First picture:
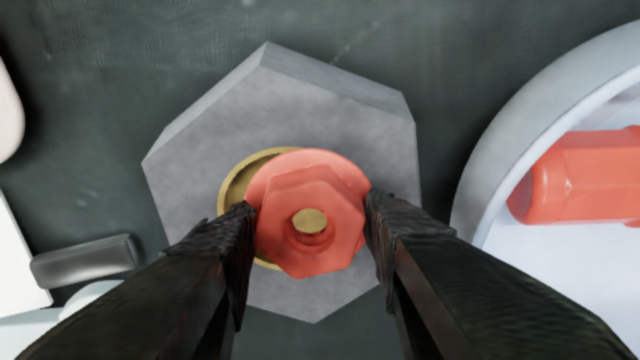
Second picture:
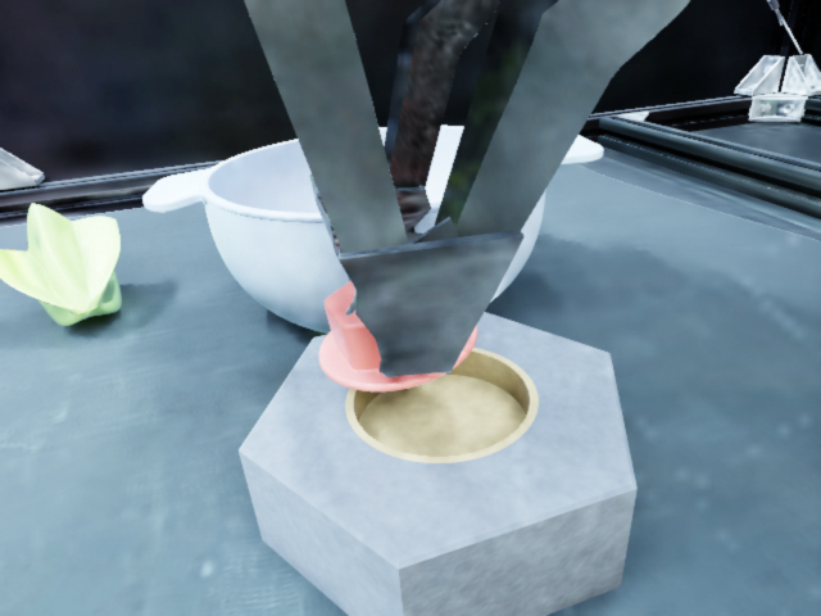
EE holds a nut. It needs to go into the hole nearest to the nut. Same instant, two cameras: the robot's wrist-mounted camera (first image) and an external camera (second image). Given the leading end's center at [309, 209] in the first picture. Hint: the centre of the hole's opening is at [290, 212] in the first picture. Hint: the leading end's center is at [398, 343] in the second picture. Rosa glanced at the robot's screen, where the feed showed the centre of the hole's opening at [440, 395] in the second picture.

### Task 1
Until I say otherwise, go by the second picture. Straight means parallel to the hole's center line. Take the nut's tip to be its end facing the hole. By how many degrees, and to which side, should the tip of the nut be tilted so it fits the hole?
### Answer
7° to the left
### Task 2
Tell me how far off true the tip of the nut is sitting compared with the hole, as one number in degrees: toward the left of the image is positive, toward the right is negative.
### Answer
-7°
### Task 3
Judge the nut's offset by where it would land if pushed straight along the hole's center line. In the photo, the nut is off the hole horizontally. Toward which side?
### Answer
The left side
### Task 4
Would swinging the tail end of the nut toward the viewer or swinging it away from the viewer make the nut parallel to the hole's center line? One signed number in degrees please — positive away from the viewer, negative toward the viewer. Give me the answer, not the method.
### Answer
1
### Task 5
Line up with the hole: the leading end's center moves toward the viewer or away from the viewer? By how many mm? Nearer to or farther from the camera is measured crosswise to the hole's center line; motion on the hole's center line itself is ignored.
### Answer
4.7 mm toward
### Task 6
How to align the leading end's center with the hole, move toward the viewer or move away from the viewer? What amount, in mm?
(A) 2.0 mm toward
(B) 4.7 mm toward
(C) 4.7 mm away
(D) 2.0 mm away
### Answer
B
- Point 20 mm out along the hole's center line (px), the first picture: [286, 254]
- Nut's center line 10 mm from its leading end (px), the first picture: [309, 227]
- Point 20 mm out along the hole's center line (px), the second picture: [436, 314]
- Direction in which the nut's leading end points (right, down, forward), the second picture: [0.18, 0.86, 0.48]
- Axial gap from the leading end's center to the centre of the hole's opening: 10.9 mm
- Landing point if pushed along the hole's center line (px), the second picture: [402, 385]
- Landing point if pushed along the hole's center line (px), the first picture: [310, 189]
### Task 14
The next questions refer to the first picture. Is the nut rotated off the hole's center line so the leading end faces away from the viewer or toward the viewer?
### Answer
Away
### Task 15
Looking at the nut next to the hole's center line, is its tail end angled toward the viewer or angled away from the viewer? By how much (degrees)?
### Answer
7° toward
